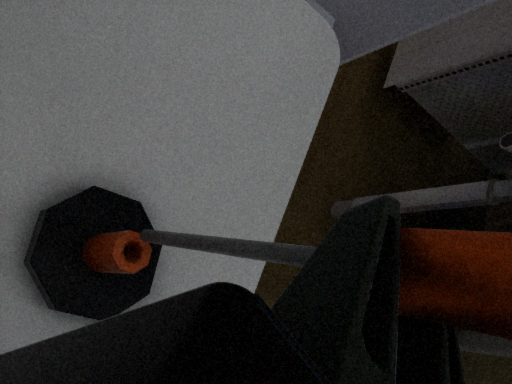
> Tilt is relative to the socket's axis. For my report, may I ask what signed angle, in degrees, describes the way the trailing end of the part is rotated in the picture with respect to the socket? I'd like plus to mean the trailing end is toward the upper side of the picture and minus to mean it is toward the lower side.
-5°

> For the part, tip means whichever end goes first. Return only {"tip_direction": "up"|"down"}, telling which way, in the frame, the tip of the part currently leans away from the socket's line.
{"tip_direction": "up"}

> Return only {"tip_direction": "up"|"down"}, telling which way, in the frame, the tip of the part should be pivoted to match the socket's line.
{"tip_direction": "down"}

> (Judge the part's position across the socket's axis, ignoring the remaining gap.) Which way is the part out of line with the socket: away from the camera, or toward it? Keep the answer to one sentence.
It is out of line away from the camera.

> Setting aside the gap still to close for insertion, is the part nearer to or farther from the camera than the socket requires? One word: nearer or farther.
farther

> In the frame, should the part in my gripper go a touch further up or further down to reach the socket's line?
down

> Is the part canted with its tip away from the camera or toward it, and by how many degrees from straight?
Tip away from the camera, 6°

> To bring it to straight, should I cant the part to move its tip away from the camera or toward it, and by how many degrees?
Tip toward the camera, 6°

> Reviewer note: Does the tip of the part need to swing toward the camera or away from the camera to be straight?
The tip needs to swing 6° toward the camera.
